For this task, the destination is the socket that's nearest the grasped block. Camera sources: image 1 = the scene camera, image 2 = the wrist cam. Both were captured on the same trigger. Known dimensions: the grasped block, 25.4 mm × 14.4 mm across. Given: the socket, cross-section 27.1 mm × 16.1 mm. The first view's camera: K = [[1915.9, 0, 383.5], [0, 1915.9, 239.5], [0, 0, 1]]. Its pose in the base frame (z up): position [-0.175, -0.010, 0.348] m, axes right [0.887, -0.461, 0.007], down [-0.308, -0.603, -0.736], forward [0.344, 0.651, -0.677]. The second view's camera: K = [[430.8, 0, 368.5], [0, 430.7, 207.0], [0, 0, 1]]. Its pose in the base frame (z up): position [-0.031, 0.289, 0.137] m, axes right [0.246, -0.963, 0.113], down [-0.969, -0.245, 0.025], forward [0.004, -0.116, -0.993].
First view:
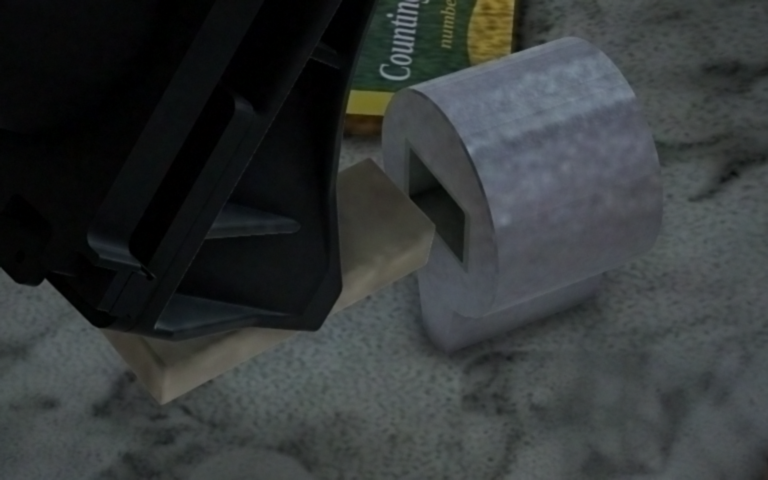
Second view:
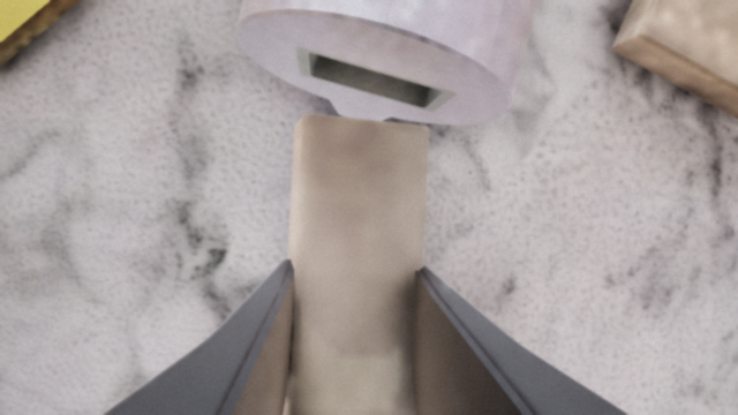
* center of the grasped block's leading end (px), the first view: (399, 209)
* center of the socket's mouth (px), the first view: (436, 205)
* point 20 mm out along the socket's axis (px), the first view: (360, 230)
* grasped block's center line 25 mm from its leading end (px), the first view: (314, 253)
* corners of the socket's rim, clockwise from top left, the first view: (409, 146), (465, 213), (462, 264), (408, 197)
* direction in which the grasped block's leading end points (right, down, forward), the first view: [0.78, -0.40, 0.48]
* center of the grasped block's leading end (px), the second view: (360, 125)
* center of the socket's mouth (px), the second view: (372, 83)
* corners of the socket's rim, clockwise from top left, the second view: (308, 52), (443, 91), (424, 108), (310, 75)
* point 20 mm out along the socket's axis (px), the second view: (349, 175)
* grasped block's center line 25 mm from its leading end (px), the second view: (354, 246)
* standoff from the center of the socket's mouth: 9.7 mm
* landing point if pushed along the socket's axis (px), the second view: (371, 79)
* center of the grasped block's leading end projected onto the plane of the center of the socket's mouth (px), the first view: (435, 197)
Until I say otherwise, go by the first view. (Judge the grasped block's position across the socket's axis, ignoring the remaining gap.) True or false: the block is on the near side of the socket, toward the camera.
True
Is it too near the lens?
Yes
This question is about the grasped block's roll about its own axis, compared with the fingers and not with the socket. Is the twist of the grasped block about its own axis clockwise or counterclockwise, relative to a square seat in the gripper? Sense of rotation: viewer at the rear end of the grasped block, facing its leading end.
clockwise
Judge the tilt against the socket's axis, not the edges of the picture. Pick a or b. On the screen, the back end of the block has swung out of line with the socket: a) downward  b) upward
a
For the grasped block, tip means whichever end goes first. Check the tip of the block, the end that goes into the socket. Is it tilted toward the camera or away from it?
Away from it
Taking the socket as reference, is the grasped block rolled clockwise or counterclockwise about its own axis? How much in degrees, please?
11° clockwise
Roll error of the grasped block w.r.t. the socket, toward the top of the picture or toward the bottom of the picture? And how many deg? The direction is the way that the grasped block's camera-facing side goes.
11° down
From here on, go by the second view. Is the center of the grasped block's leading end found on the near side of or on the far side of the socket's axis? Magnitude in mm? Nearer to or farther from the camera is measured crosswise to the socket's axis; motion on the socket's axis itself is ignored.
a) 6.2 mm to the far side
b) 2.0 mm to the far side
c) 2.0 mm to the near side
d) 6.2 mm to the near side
c
